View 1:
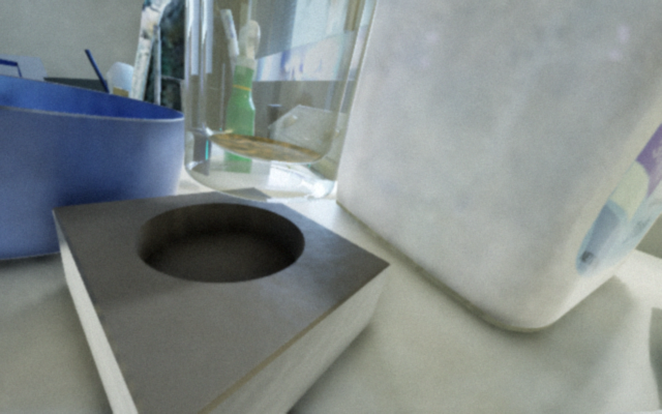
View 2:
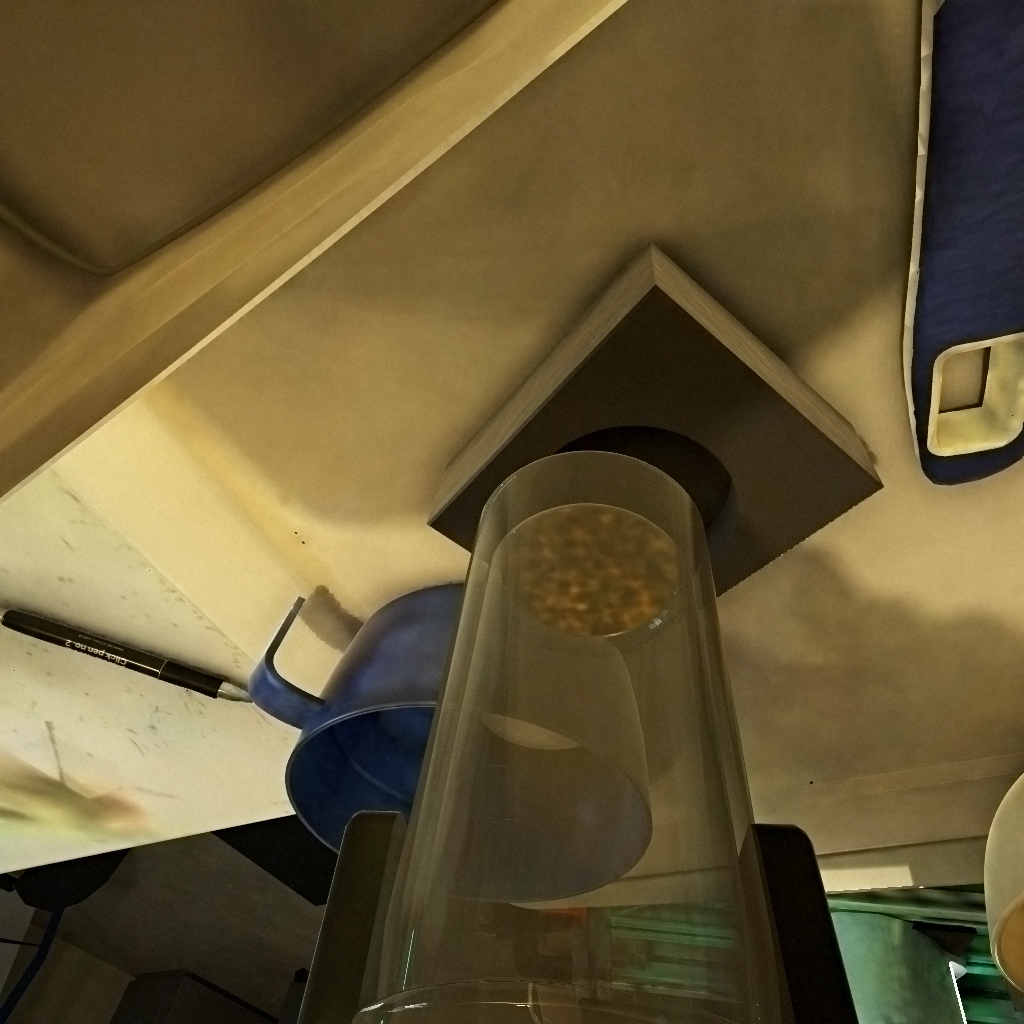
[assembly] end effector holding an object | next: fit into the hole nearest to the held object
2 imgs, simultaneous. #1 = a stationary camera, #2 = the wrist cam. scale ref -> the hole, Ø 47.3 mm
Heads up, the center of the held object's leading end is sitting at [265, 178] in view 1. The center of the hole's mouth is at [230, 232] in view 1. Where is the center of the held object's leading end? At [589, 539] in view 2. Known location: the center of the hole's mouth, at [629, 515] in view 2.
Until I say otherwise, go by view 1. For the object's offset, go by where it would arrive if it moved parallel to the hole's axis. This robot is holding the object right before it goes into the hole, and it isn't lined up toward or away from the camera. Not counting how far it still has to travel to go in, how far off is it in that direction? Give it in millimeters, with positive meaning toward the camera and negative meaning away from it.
-7.0 mm
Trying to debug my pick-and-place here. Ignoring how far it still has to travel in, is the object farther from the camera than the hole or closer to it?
Farther
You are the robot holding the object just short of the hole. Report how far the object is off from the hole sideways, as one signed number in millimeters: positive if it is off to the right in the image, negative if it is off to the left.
+8.7 mm
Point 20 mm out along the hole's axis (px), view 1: [235, 171]
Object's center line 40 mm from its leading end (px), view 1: [283, 36]
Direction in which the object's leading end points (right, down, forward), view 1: [-0.22, 0.91, 0.35]
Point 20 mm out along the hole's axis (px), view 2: [631, 576]
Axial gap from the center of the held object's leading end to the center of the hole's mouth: 17.1 mm
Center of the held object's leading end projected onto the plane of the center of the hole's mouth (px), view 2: [591, 490]
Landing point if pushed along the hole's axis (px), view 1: [259, 224]
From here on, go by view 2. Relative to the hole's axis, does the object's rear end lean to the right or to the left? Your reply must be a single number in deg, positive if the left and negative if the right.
0
